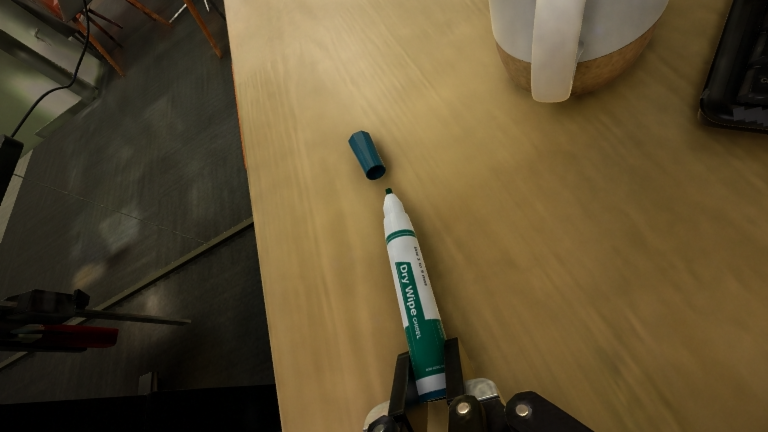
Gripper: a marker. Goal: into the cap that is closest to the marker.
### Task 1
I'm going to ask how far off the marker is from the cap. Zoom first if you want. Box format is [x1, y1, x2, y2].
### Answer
[340, 130, 440, 230]
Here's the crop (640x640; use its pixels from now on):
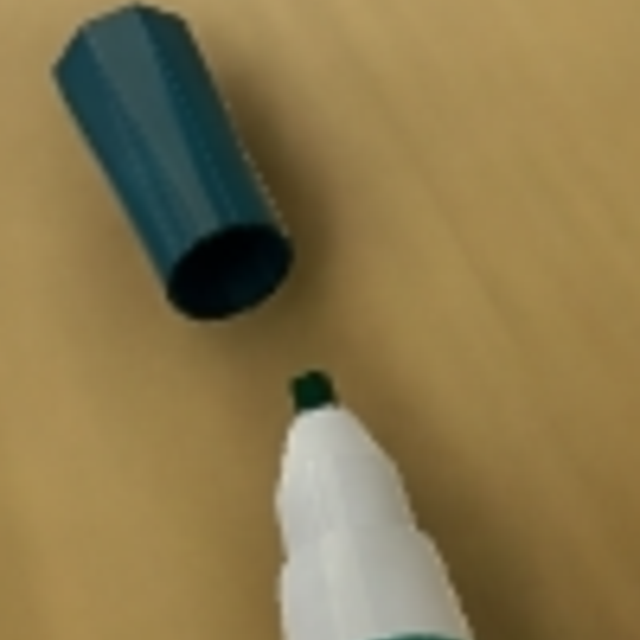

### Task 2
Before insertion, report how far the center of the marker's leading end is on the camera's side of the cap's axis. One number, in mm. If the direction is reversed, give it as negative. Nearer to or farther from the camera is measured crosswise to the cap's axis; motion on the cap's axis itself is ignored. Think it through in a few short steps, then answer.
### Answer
Leading end at (310, 372), cap at (230, 272)
Gap along the axis ≈ 18.2 mm
Pushed straight in, it lands at (246, 248)
Its miss has a component of 14.0 px towards the camera
Scale that way ≈ 6.14 px/mm
Offset = 14.0 / 6.14 = 2.3 mm
=> 2.3

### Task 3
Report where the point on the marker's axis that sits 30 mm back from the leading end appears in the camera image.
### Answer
(373, 621)

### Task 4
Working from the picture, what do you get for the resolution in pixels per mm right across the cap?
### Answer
9.4

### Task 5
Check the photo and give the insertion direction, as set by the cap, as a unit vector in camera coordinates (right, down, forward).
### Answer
[-0.36, -0.76, 0.54]

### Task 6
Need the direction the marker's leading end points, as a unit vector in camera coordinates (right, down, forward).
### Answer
[-0.19, -0.81, 0.55]

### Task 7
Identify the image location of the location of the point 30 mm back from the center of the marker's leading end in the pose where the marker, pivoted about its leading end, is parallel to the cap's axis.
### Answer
(431, 604)

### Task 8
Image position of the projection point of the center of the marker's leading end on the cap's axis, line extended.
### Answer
(293, 396)
